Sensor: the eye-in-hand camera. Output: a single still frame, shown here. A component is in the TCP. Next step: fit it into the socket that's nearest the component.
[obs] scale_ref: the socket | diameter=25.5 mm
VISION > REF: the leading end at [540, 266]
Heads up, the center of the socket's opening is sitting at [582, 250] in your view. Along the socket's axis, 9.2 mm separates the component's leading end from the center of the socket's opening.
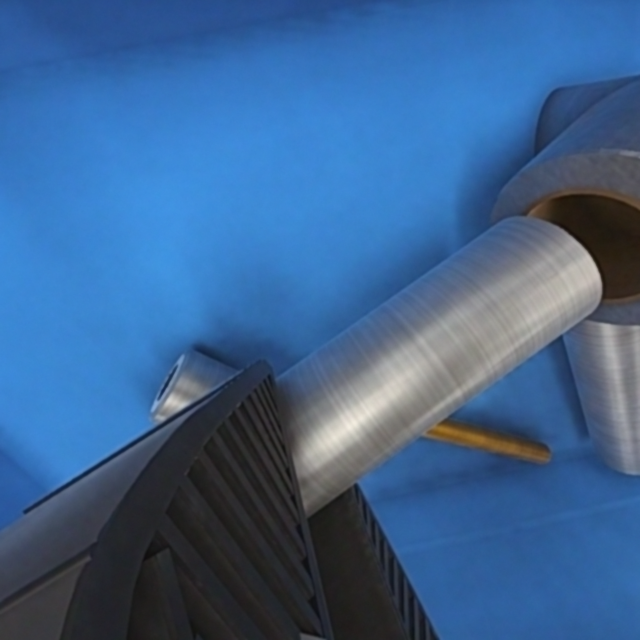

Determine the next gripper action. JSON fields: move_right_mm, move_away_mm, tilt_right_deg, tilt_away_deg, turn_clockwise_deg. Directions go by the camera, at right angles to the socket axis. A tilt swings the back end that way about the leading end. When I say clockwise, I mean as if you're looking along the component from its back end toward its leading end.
{"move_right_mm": 3.5, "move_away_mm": 0.7, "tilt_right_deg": 9, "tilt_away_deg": -5, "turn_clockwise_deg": 0}

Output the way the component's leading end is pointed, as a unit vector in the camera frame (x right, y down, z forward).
[0.82, -0.57, 0.04]

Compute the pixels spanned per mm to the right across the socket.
5.6

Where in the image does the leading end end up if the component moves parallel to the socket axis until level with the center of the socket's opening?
[568, 239]

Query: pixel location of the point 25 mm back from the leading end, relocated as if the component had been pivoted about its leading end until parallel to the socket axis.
[457, 350]
